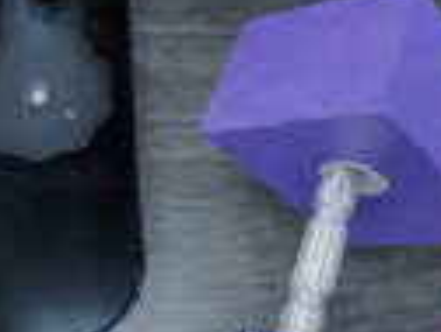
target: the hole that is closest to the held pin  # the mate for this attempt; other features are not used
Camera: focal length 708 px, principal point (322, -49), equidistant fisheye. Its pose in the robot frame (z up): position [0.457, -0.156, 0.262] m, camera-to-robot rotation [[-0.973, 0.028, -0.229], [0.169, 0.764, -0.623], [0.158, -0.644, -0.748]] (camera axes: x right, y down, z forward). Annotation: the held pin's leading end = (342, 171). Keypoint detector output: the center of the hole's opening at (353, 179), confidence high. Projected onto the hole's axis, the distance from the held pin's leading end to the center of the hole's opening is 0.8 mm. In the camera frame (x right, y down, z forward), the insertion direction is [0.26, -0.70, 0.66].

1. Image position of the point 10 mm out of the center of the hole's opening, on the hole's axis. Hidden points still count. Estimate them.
(345, 207)
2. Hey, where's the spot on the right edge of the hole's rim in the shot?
(381, 186)
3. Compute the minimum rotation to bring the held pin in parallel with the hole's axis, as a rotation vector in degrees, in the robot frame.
[4, -2, -2]
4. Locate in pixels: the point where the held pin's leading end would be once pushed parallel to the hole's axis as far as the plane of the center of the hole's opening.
(343, 168)
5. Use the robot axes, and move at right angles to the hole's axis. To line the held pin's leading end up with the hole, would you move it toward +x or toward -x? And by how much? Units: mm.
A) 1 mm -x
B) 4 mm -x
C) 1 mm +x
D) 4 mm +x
B
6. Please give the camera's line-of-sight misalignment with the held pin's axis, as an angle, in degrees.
70°
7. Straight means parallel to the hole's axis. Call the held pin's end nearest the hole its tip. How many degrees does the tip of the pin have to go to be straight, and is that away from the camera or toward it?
5°, away from the camera
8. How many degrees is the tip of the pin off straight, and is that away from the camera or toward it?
5°, toward the camera
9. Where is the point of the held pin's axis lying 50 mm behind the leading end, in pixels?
(300, 330)
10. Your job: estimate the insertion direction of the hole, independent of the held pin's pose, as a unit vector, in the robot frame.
[-0.43, -0.91, 0.00]
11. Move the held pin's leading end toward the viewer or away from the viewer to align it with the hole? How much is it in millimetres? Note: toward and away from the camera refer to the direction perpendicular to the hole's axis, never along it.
Unclear from this view: probably between 5 mm toward and 7 mm away. A closer look or another angle would help.
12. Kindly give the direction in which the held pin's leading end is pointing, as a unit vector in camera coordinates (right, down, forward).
[0.24, -0.76, 0.60]
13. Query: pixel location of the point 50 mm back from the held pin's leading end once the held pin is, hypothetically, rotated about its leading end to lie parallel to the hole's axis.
(296, 326)
